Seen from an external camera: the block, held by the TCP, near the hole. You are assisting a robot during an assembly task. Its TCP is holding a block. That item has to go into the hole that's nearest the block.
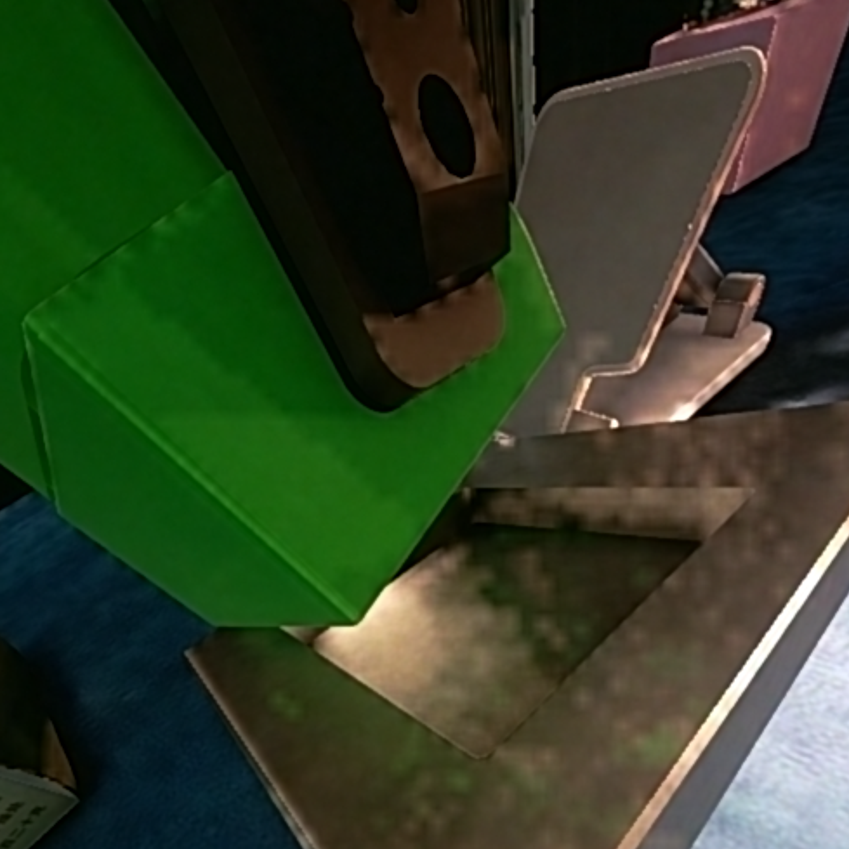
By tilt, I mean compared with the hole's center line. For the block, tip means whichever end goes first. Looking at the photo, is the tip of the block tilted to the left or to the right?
To the right.
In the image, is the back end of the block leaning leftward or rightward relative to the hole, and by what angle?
Leftward, 17°
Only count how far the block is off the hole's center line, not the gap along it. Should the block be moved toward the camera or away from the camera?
toward the camera
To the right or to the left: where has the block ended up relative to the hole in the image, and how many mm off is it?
To the left, 15.9 mm
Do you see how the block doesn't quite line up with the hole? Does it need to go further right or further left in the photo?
It needs to go further right.
